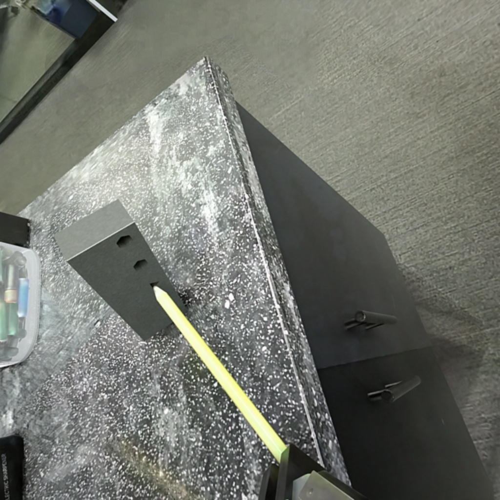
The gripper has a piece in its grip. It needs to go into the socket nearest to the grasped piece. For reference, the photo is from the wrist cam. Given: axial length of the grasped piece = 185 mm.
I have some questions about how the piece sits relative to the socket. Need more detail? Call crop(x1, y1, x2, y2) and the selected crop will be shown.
crop(110, 230, 210, 330)
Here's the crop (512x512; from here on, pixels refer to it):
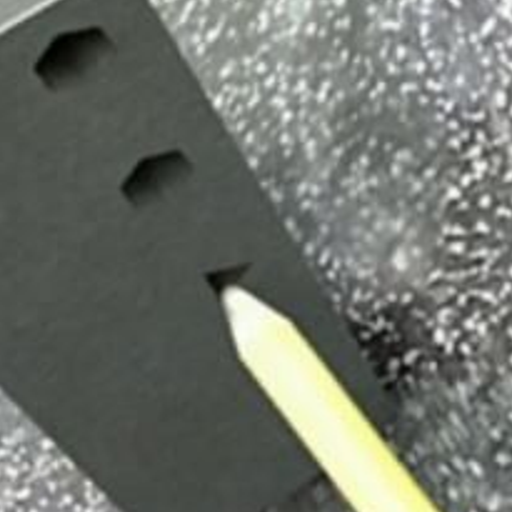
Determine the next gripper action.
Tilt the piece's back end 3° to the left, pivoting on its leading end. Move the piece 2.1 mm nearer to the camera. Then slide it straight in.
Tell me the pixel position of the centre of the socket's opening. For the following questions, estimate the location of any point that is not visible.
(157, 179)
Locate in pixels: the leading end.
(227, 290)
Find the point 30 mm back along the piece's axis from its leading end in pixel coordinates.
(348, 448)
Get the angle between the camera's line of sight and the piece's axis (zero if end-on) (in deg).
53°
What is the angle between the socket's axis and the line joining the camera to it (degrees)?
50°
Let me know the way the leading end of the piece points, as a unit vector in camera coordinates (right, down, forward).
[-0.62, -0.59, 0.52]
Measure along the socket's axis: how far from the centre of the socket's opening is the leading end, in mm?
20.4 mm
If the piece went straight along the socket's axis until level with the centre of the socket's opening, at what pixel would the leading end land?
(161, 188)
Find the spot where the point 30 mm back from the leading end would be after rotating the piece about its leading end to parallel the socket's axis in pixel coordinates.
(336, 458)
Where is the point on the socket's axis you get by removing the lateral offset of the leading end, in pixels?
(223, 281)
